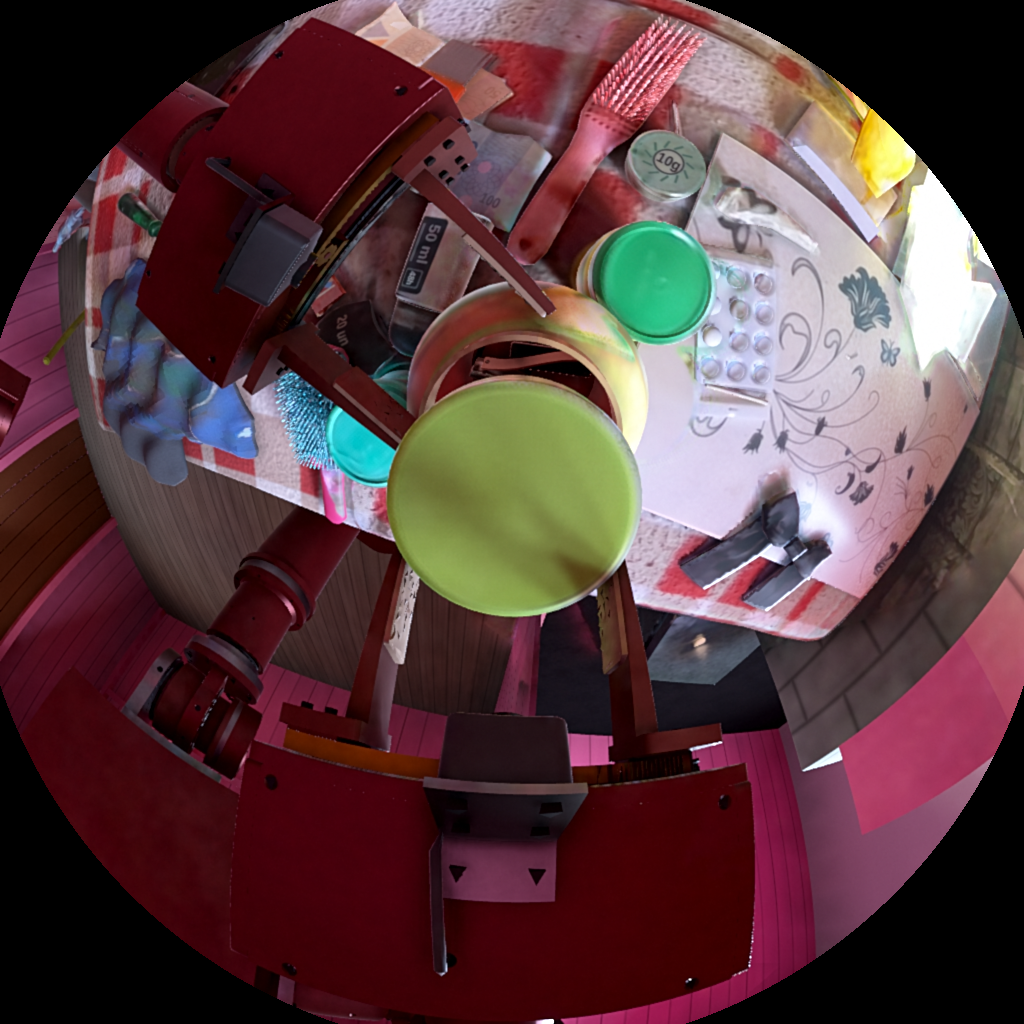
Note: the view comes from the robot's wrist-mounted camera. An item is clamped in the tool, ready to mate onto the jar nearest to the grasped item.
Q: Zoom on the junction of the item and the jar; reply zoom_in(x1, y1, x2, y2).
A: zoom_in(310, 220, 740, 650)
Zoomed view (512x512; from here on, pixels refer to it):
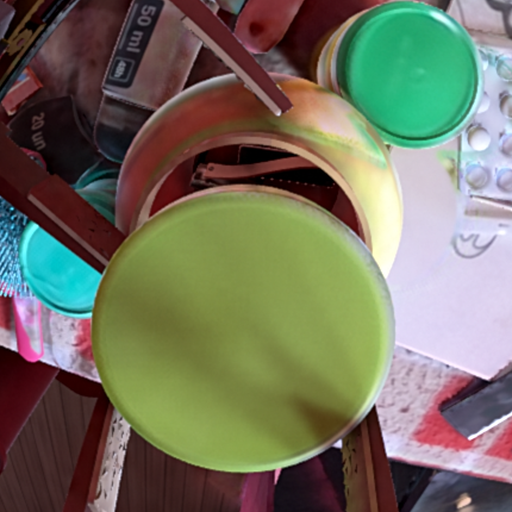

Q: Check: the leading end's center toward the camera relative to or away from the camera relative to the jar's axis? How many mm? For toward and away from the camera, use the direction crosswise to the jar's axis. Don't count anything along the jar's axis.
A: away, 14 mm

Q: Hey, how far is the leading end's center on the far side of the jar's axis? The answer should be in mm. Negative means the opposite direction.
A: 14

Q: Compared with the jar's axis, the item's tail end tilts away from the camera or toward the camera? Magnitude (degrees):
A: toward, 10°

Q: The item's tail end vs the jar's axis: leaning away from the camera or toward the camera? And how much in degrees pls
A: toward, 10°

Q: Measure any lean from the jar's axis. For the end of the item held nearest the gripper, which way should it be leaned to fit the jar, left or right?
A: left

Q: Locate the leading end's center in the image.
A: (243, 329)

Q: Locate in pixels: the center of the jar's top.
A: (248, 261)

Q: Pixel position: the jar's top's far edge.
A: (229, 361)

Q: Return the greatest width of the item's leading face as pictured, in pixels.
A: 277 px

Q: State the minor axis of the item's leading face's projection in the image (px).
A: 257 px

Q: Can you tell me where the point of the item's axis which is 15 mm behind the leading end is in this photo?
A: (243, 350)

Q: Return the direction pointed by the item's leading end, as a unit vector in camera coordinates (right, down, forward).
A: [0.01, -0.41, 0.91]

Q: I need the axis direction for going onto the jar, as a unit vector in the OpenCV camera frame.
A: [0.10, -0.55, 0.83]

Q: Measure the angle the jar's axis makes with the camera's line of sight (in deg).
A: 23°

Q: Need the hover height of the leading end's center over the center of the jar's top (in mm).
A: 17 mm

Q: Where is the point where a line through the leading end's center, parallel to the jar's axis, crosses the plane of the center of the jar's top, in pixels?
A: (247, 302)

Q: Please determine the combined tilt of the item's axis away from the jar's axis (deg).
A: 11°

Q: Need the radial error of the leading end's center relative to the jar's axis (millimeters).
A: 15 mm
